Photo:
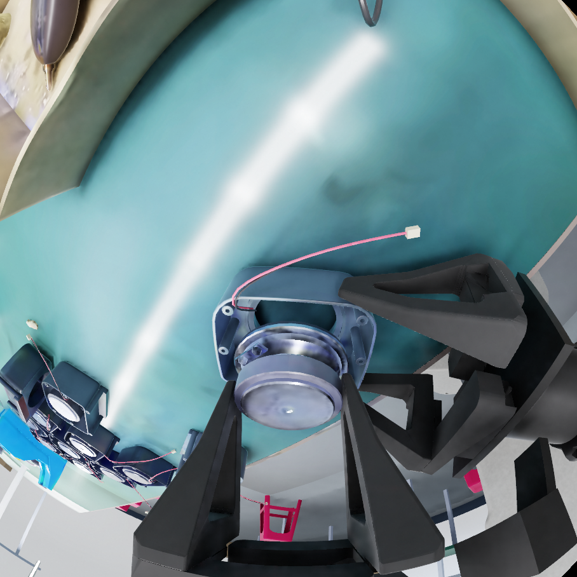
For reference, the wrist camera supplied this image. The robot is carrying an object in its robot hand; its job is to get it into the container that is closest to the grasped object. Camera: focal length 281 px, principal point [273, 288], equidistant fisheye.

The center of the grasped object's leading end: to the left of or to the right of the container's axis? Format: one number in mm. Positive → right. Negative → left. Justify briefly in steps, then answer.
Leading end at [291, 362], container at [292, 350]
Gap along the axis ≈ 8.7 mm
Pushed straight in, it lands at [292, 350]
Its miss has a component of 0.1 px right
Scale that way ≈ 2.04 px/mm
Offset = 0.1 / 2.04 = 0.0 mm
So: 0.0
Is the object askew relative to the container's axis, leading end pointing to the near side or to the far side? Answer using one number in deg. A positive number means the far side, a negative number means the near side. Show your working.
Leading end at [291, 362]
20 mm back along its center line: [288, 398]
If it were straight, that would be at [288, 395]
The difference has a component of 2.3 px to the far side
At about 1.44 px/mm, that's 2.3 / 1.44 = 1.6 mm
Its rear end leans asin(1.6 / 20) = 5° that way, so its leading end points to the near side
So: -5
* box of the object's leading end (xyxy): [236, 321, 347, 393]
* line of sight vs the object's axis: 50°
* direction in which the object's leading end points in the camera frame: [0.11, -0.56, 0.82]
